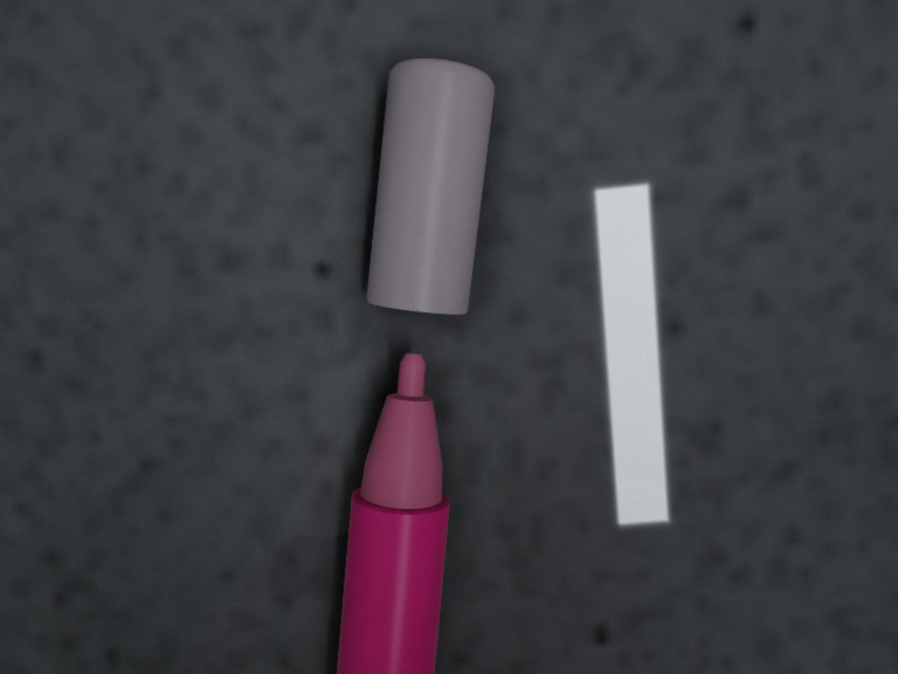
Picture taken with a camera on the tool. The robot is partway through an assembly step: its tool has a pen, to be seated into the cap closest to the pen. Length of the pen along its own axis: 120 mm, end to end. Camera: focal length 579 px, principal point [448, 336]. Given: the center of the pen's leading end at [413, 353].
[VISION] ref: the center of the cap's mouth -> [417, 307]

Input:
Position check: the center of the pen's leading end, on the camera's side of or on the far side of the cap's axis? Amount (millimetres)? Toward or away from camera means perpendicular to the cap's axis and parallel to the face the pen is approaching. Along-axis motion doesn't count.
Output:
Unclear from this view: somewhere between 9.0 mm to the camera's side and 2.0 mm to the far side. I'd look again from closer, or from another side.

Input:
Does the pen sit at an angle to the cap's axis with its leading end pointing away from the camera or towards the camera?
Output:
Away

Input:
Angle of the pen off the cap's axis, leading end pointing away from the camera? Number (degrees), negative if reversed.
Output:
5

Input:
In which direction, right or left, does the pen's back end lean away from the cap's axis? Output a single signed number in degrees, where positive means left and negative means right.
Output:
-1

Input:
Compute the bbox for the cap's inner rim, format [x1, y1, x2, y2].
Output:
[372, 301, 461, 313]

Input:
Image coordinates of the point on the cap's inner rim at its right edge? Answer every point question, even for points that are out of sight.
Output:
[461, 312]

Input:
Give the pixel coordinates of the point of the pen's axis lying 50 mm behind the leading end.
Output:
[386, 663]

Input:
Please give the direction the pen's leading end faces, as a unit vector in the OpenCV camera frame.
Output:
[0.09, -1.00, -0.03]

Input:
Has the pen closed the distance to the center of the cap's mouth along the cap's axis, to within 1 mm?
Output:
No

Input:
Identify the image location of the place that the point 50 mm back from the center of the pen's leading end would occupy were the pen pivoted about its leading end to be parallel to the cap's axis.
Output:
[381, 645]

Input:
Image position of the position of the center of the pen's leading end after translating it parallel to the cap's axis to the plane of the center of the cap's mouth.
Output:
[418, 308]

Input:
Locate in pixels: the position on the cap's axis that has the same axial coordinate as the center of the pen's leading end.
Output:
[412, 351]
